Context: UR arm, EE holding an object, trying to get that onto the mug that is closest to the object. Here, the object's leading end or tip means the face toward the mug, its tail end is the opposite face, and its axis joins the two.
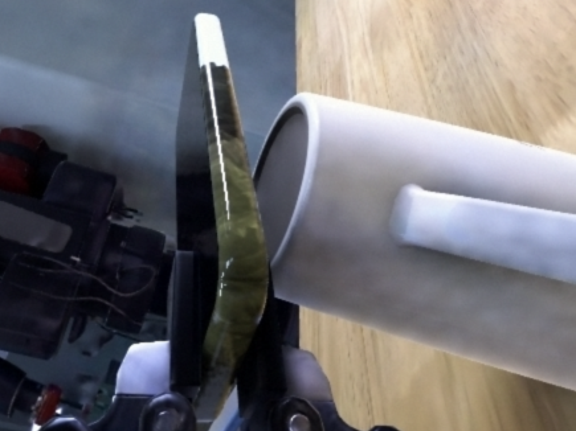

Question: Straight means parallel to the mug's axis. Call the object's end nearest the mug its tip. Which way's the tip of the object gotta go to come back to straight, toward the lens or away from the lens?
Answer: Toward
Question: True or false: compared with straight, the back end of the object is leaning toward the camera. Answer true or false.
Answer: true
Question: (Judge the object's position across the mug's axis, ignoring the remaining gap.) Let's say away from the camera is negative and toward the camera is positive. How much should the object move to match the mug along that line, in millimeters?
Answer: +18.2 mm
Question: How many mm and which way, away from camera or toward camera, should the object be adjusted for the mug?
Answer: 18.2 mm toward the camera.
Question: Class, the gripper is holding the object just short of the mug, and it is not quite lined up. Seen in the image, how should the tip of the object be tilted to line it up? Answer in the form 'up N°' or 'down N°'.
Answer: down 11°
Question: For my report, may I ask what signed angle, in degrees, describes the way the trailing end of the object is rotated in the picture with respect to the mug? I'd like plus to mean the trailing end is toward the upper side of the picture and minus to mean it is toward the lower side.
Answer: -11°
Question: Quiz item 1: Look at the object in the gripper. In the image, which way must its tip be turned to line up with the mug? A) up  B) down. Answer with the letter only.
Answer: B
